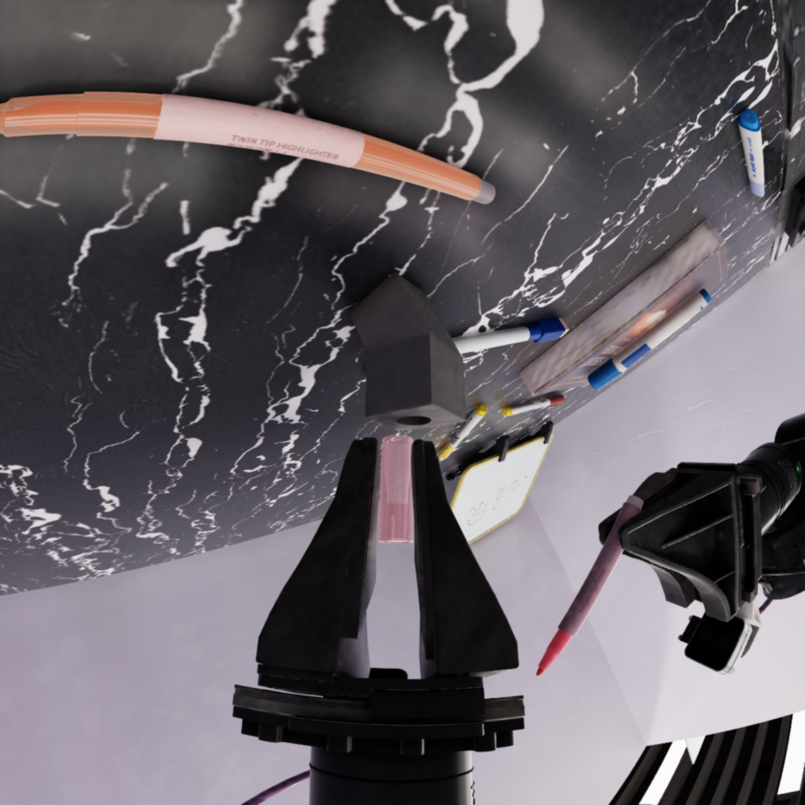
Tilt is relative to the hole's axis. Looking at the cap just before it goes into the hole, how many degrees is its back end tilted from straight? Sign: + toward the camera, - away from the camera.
+7°
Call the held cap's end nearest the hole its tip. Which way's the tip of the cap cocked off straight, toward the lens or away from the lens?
Away
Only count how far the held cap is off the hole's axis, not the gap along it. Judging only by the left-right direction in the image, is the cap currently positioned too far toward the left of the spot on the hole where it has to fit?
Yes
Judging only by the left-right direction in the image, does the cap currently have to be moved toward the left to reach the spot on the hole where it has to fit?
No
